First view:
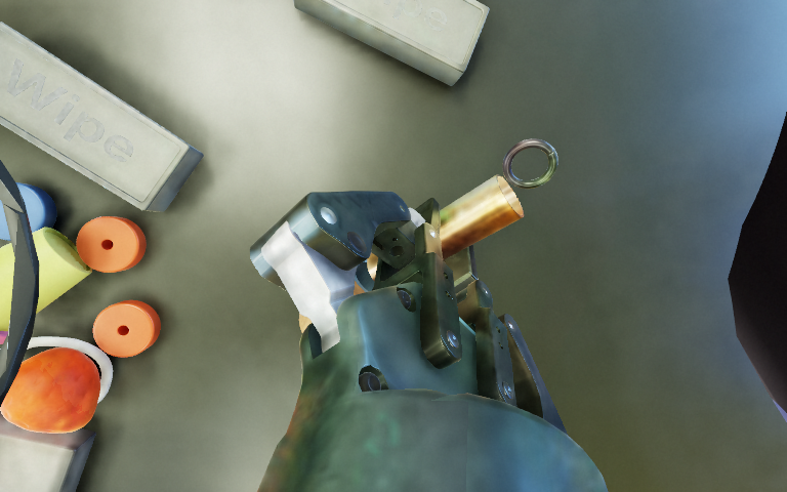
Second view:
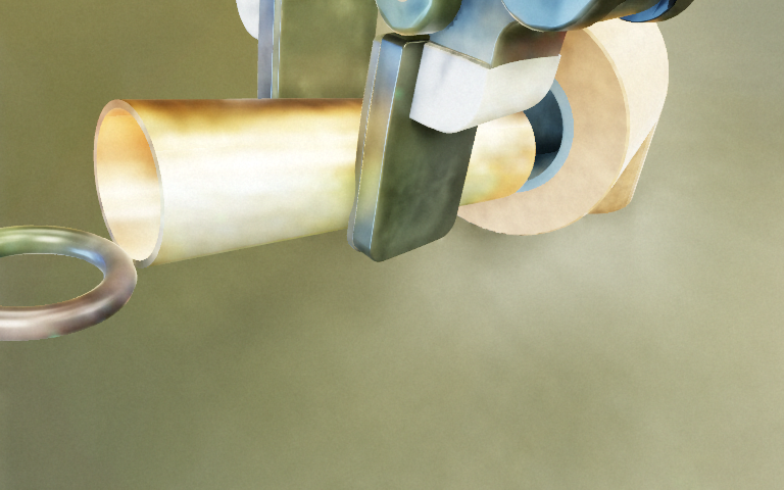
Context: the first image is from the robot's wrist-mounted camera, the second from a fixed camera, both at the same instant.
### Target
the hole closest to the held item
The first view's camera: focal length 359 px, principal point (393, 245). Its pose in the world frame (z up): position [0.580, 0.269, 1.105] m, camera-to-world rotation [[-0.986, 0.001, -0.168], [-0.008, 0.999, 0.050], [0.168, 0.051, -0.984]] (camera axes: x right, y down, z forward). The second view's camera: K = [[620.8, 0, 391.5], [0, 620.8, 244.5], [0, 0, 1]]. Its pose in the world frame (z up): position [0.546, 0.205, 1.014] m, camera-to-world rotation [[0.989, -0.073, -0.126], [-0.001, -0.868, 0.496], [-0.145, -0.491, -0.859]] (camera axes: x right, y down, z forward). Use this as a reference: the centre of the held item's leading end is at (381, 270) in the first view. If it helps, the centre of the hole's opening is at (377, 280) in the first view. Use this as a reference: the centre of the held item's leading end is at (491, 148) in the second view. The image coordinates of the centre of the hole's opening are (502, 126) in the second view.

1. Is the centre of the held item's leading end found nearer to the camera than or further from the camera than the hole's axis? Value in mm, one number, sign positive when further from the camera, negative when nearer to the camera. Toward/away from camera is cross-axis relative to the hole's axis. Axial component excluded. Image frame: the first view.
4.1
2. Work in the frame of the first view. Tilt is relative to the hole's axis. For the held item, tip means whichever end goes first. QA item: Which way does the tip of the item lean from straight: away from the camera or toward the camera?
The tip leans 6° away from the camera.
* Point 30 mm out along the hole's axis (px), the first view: (405, 242)
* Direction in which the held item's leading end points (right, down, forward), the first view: [-0.73, 0.45, 0.52]
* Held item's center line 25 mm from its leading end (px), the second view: (416, 156)
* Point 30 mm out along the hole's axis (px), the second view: (443, 171)
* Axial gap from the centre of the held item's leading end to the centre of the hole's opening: 4.1 mm
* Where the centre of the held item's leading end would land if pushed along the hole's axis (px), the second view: (498, 143)
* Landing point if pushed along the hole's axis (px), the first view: (377, 275)
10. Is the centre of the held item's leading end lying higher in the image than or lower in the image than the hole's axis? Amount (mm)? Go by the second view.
4.2 mm lower
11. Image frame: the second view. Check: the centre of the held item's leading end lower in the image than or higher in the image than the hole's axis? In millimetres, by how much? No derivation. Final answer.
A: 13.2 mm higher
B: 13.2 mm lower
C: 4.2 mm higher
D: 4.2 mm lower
D
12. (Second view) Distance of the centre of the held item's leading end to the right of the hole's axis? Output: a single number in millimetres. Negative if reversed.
-0.4
